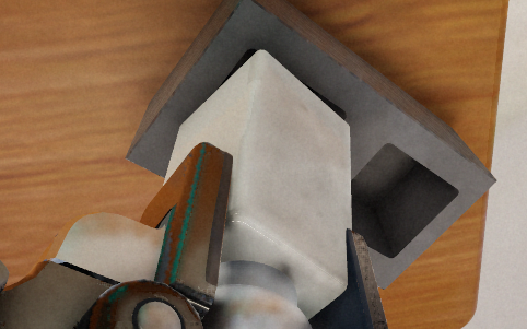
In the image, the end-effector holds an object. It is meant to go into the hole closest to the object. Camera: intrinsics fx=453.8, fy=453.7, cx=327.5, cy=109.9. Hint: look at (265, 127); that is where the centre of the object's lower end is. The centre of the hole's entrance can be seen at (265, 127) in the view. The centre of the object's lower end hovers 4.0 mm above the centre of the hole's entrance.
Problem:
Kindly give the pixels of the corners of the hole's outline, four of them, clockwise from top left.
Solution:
(250, 45), (349, 114), (277, 196), (177, 141)
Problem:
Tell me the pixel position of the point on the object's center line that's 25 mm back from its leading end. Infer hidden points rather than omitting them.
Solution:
(258, 182)
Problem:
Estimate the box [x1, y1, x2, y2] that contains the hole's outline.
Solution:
[177, 45, 349, 196]
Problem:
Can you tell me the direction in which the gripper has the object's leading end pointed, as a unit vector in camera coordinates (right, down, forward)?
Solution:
[-0.05, -0.50, 0.87]
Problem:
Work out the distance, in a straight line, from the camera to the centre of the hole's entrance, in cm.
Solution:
13.6 cm
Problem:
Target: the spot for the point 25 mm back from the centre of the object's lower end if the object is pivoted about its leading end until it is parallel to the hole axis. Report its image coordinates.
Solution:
(270, 176)
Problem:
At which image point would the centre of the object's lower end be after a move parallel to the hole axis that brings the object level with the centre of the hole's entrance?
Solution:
(265, 120)
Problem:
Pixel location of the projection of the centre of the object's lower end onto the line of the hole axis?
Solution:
(265, 134)
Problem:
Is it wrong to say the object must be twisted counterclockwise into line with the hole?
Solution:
No
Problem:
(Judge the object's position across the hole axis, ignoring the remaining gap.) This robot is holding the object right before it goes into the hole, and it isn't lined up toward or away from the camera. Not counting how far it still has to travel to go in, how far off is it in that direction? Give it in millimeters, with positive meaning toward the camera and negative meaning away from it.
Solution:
+2 mm
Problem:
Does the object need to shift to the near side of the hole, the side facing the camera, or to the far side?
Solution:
far
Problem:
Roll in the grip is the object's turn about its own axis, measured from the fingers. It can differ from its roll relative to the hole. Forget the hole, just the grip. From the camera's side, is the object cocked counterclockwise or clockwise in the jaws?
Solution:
clockwise
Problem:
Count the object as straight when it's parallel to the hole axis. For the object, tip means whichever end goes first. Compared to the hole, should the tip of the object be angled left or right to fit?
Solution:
Left.
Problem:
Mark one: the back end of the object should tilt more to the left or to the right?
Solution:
right
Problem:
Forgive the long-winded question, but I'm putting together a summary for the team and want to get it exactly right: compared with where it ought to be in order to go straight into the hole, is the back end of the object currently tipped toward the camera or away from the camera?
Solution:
Away
